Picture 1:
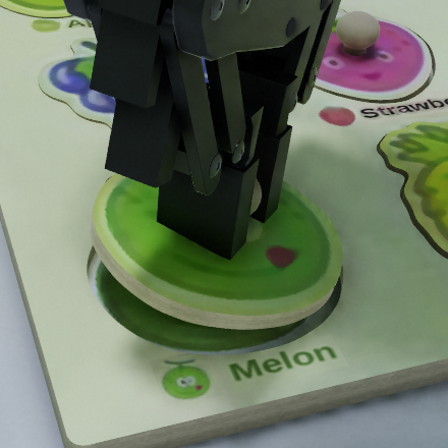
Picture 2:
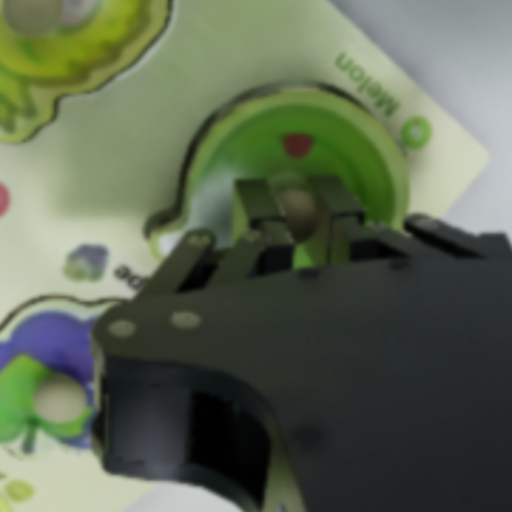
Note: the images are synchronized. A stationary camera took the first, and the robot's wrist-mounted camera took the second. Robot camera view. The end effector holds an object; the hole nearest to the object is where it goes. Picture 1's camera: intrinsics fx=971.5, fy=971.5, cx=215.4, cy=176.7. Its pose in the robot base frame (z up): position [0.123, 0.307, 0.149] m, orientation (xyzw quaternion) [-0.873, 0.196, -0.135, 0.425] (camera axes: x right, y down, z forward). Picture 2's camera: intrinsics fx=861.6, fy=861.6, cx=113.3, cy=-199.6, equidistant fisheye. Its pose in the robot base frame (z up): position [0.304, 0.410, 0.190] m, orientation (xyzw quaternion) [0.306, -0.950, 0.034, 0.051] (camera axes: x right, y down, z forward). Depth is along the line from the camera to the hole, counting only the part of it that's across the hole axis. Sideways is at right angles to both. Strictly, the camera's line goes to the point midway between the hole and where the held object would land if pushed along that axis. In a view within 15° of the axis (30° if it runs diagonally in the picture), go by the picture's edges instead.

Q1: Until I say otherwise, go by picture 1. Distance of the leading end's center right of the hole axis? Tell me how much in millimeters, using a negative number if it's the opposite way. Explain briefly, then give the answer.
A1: Leading end at [204, 221], hole at [205, 245]
Gap along the axis ≈ 6.6 mm
Pushed straight in, it lands at [202, 244]
Its miss has a component of 3.1 px left
Scale that way ≈ 4.52 px/mm
Offset = 3.1 / 4.52 = 0.7 mm
=> -0.7

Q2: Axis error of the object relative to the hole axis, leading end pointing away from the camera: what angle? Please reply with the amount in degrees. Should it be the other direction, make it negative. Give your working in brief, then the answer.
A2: If it were straight, the object would be seen about 50° from end-on
It's seen about 52° from end-on
Its back end leans 52 - 50 = 2° away from the camera, so its leading end points toward the camera
=> -2

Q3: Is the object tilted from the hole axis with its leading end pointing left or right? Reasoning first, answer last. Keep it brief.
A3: Leading end at [204, 221]
10 mm back along its center line: [216, 186]
If it were straight, that would be at [207, 185]
The difference has a component of 8.4 px right
At about 4.73 px/mm, that's 8.4 / 4.73 = 1.8 mm
Its back end leans asin(1.8 / 10) = 10° that way, so its leading end points left
=> left
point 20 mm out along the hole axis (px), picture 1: [211, 173]
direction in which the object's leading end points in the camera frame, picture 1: [-0.25, 0.78, 0.58]
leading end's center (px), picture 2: [279, 220]
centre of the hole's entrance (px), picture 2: [271, 205]
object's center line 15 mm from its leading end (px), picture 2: [294, 239]
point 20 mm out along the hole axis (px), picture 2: [298, 242]
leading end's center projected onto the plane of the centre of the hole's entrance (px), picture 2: [271, 208]
